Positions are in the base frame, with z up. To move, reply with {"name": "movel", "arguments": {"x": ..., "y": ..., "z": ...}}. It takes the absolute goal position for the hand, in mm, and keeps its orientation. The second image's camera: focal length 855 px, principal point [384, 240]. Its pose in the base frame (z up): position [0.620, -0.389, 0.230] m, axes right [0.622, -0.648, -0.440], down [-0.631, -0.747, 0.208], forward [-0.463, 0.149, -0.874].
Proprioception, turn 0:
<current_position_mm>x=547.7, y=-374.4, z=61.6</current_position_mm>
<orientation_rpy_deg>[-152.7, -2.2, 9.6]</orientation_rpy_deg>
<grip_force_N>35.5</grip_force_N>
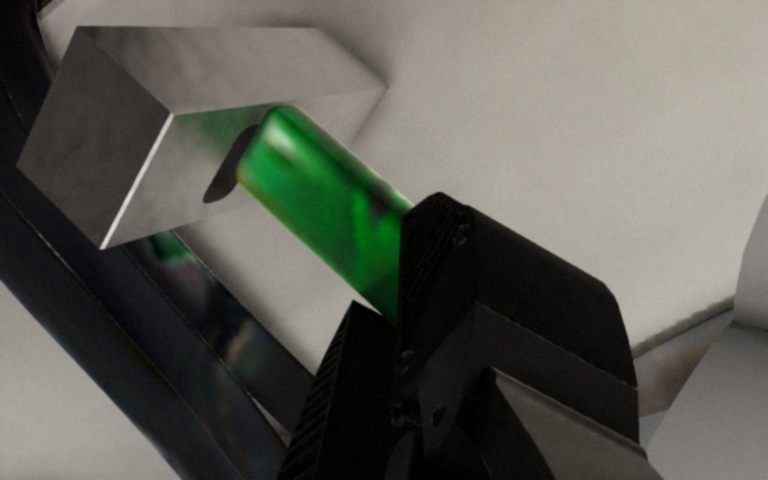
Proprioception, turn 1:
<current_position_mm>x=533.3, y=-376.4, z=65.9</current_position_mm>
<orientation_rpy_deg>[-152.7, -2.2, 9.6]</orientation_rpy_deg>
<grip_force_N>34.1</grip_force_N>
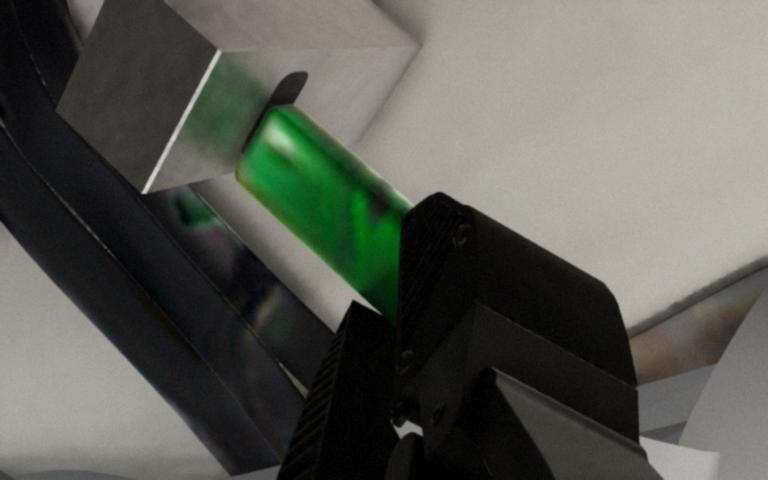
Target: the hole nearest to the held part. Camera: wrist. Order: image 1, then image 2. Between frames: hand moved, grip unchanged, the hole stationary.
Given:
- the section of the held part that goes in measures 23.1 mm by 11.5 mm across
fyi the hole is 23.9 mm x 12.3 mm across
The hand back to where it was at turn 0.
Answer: {"name": "movel", "arguments": {"x": 547.7, "y": -374.4, "z": 61.6}}
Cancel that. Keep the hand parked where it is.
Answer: {"name": "movel", "arguments": {"x": 533.3, "y": -376.4, "z": 65.9}}
